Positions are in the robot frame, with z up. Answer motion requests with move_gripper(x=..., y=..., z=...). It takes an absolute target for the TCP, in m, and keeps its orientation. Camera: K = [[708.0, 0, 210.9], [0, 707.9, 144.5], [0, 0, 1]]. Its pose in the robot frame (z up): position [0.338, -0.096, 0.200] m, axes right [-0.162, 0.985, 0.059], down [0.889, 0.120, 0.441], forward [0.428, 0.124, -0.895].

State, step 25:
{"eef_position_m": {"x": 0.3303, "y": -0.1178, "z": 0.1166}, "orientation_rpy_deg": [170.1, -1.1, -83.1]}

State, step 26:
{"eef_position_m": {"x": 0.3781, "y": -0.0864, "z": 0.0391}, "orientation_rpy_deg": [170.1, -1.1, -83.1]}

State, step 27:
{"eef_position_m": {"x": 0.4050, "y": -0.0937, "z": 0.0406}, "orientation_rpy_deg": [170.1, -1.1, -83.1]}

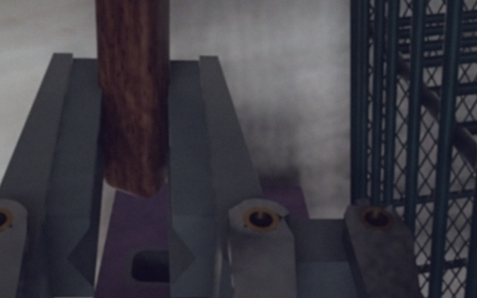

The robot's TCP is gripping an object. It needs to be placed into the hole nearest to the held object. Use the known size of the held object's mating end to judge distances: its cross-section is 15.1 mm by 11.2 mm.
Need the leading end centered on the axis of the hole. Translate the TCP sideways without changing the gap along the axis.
move_gripper(x=0.4040, y=-0.0859, z=0.0401)

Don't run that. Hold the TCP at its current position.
move_gripper(x=0.4050, y=-0.0937, z=0.0406)

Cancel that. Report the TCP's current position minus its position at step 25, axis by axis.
{"x": 0.0747, "y": 0.0241, "z": -0.0760}
